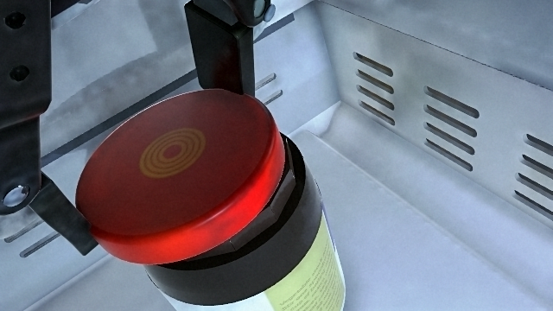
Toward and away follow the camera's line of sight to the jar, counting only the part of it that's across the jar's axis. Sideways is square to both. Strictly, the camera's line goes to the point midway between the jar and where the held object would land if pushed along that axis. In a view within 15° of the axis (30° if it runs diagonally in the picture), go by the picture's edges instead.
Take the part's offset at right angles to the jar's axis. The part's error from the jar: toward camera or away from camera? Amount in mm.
Toward camera, 3 mm.

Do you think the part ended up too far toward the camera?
Yes

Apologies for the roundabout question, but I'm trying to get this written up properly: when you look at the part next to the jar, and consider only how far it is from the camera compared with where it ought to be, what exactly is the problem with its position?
It's too close to the camera

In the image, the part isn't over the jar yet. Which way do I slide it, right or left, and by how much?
Right, 6 mm
